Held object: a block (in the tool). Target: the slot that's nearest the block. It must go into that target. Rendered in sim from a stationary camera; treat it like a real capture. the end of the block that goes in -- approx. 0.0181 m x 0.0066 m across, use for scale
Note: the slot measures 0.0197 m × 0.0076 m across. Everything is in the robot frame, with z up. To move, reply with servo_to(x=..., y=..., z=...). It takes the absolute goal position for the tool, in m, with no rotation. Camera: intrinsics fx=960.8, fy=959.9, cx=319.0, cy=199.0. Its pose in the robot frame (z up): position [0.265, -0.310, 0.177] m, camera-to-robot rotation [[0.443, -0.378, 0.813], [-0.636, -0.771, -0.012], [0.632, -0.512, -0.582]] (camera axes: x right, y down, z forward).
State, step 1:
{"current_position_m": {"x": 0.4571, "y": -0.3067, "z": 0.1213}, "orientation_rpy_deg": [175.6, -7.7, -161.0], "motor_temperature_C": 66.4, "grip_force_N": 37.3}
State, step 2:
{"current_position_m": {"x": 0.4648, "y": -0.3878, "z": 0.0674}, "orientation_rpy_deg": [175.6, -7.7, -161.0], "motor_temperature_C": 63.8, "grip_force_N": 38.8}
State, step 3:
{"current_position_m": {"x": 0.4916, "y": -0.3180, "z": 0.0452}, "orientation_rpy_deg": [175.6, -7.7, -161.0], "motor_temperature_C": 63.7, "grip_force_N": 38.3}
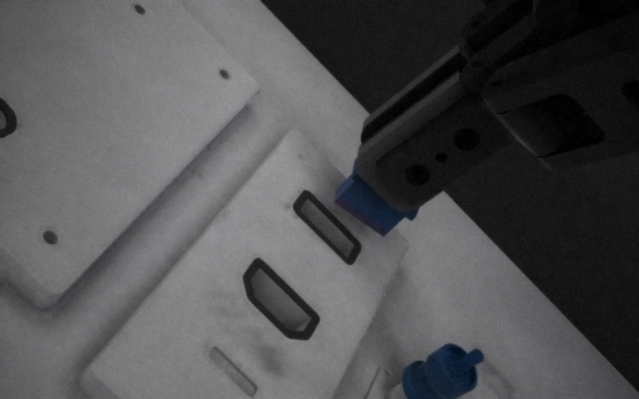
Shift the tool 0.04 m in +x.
servo_to(x=0.5316, y=-0.3180, z=0.0452)

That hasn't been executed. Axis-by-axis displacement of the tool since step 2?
{"x": 0.0268, "y": 0.0698, "z": -0.0222}
